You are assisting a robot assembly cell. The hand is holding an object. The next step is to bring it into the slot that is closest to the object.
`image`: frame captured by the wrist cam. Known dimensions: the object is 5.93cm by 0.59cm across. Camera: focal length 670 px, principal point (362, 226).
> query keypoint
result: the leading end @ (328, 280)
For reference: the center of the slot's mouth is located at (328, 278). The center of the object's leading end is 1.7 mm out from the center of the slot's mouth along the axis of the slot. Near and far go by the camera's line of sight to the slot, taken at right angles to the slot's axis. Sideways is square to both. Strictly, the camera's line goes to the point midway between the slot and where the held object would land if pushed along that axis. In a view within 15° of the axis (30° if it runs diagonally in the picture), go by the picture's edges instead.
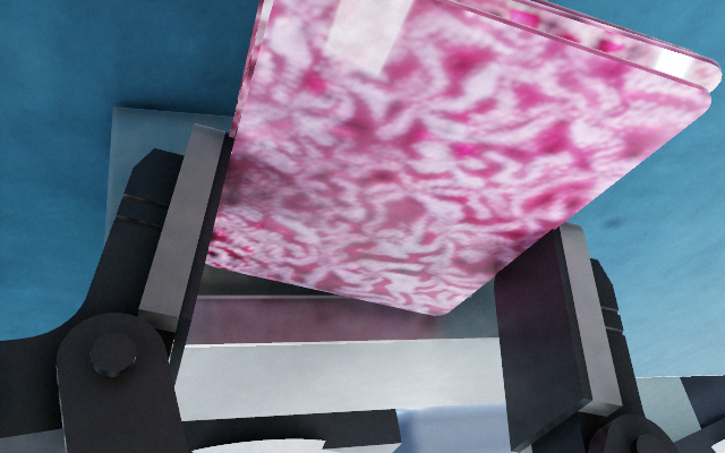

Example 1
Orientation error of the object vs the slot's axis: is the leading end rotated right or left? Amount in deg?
4° left

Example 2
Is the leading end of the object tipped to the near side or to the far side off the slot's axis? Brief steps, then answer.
If it were straight, the object would be seen about 33° from end-on
It's seen about 27° from end-on
Its rear end leans 33 - 27 = 6° to the near side, so its leading end points to the far side
Answer: far side

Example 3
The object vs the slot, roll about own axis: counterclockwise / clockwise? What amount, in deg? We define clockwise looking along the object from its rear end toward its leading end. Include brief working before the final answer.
Across its leading end, its midline runs from (208, 254) to (439, 305)
Matched to the slot, that would run from (205, 279) to (437, 281)
So it's rolled about 13° clockwise
Answer: 13° clockwise

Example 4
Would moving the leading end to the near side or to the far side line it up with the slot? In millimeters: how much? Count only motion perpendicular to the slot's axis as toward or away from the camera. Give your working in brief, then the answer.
Leading end at (328, 280), slot at (328, 278)
Gap along the axis ≈ 1.7 mm
Pushed straight in, it lands at (326, 284)
Its miss has a component of 6.1 px to the near side
Scale that way ≈ 3.64 px/mm
Offset = 6.1 / 3.64 = 1.7 mm
Answer: 1.7 mm to the far side

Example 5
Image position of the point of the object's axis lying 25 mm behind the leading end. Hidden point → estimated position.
(360, 234)

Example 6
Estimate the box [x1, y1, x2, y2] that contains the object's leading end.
[205, 242, 439, 316]

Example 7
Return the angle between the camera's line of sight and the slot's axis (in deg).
33

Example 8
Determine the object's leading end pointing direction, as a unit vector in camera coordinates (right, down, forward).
[-0.30, 0.44, 0.85]

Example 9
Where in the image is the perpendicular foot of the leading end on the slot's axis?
(330, 274)
